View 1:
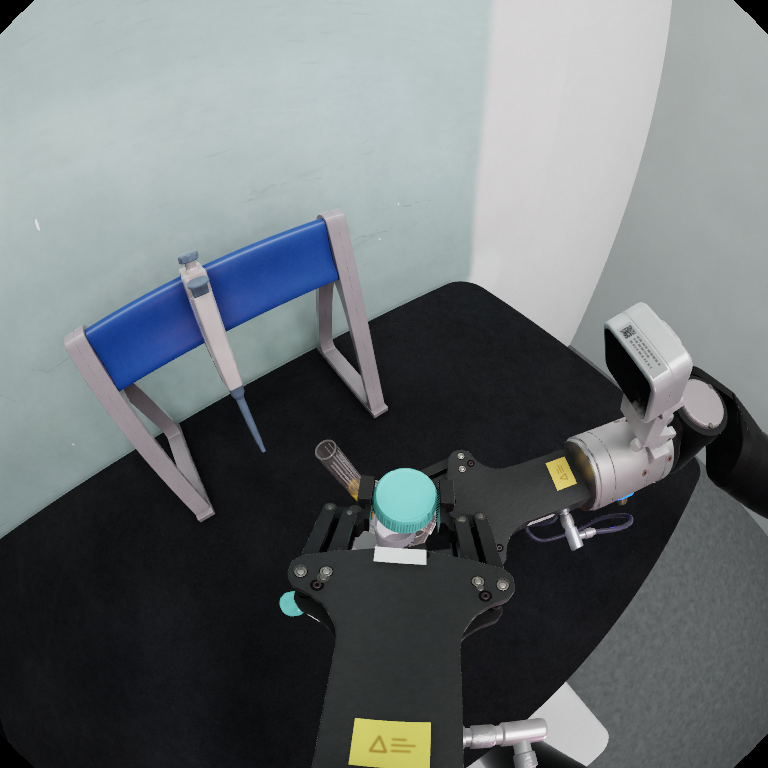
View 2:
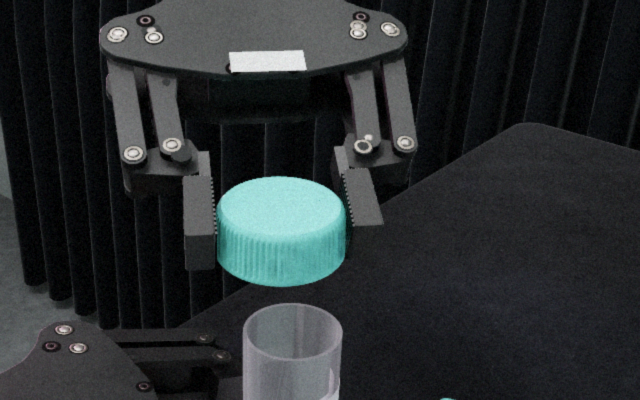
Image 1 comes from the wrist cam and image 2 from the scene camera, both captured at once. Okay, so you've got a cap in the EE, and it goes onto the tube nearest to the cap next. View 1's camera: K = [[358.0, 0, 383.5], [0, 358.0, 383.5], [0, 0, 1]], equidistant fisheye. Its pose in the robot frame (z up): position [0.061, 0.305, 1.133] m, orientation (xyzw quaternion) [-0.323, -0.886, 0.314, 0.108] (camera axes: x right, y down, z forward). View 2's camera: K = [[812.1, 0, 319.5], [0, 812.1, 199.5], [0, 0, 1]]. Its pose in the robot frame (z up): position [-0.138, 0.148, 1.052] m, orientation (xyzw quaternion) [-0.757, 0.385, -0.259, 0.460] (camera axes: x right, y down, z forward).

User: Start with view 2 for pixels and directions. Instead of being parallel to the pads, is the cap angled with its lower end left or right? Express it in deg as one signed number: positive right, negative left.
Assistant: -1

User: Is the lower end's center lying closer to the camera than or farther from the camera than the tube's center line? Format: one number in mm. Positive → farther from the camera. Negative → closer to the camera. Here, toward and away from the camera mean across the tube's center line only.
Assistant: -2.1

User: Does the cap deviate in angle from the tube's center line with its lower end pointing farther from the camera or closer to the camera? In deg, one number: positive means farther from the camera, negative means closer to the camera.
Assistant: 3

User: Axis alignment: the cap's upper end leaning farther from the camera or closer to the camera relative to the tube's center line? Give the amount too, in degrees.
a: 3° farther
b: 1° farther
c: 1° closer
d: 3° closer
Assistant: d
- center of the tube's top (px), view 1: (395, 520)
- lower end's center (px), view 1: (404, 504)
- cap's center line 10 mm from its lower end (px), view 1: (405, 497)
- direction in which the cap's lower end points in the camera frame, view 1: [0.00, 0.66, 0.75]
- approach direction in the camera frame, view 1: [0.01, 0.63, 0.78]
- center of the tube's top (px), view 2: (292, 330)
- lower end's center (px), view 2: (280, 249)
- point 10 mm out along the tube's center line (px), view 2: (293, 300)
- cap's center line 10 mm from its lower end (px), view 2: (281, 217)
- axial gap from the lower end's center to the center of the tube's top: 27.1 mm
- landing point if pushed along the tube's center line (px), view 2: (278, 334)
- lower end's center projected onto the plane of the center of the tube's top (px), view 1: (402, 518)

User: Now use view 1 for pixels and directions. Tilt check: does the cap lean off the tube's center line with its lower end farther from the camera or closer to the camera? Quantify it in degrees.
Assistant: 3° closer

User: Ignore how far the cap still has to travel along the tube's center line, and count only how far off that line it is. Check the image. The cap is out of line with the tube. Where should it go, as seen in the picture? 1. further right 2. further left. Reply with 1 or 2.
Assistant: 2

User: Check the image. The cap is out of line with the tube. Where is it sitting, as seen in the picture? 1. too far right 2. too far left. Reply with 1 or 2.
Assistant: 1
